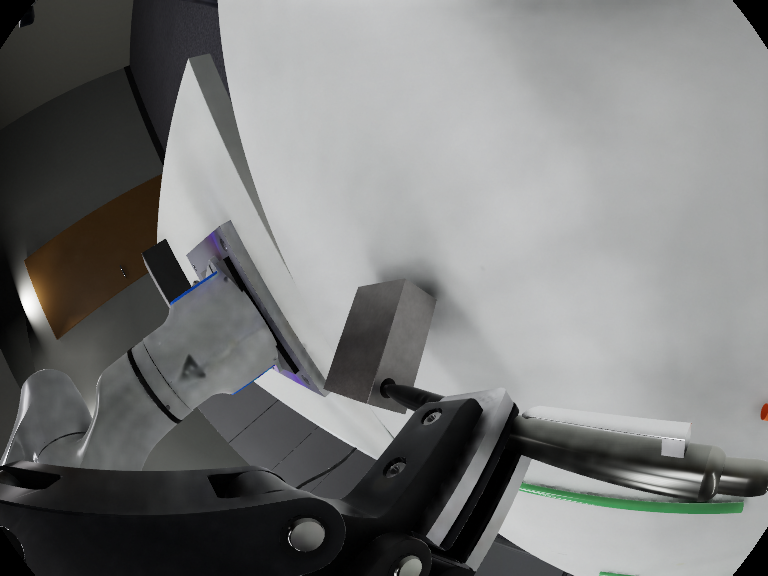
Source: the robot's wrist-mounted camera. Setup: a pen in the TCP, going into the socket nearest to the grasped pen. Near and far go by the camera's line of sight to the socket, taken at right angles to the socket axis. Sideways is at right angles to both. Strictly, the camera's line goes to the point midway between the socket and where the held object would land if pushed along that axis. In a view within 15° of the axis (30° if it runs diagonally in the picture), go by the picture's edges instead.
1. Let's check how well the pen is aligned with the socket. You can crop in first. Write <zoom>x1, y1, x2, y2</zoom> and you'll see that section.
<zoom>330, 350, 430, 450</zoom>
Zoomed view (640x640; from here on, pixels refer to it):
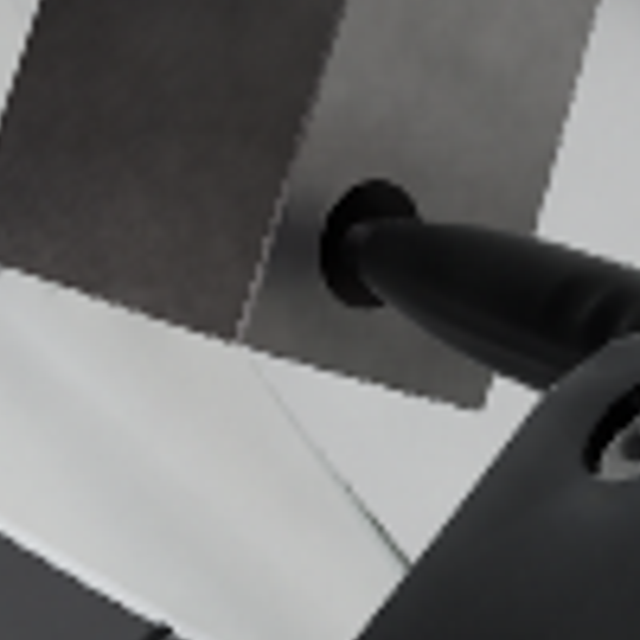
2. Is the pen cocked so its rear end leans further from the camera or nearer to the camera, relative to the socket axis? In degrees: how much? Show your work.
If it were straight, the pen would be seen about 41° from end-on
It's seen about 24° from end-on
Its rear end leans 41 - 24 = 17° nearer to the camera, so its leading end points further from the camera
Answer: Nearer, 17 degrees
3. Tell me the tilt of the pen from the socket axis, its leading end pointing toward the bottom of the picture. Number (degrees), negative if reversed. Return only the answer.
-4
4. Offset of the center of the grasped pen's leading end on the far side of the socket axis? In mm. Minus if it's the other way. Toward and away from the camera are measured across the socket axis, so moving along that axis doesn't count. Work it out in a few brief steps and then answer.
Leading end at (362,246), socket at (372,245)
Gap along the axis ≈ 1.3 mm
Pushed straight in, it lands at (351,243)
Its miss has a component of 20.4 px nearer to the camera
Scale that way ≈ 10.63 px/mm
Offset = 20.4 / 10.63 = 1.9 mm
Answer: -1.9
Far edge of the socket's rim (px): (420,255)
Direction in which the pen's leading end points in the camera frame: [-0.37, 0.15, 0.92]
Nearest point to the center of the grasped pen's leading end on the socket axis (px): (383,247)
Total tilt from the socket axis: 17 degrees
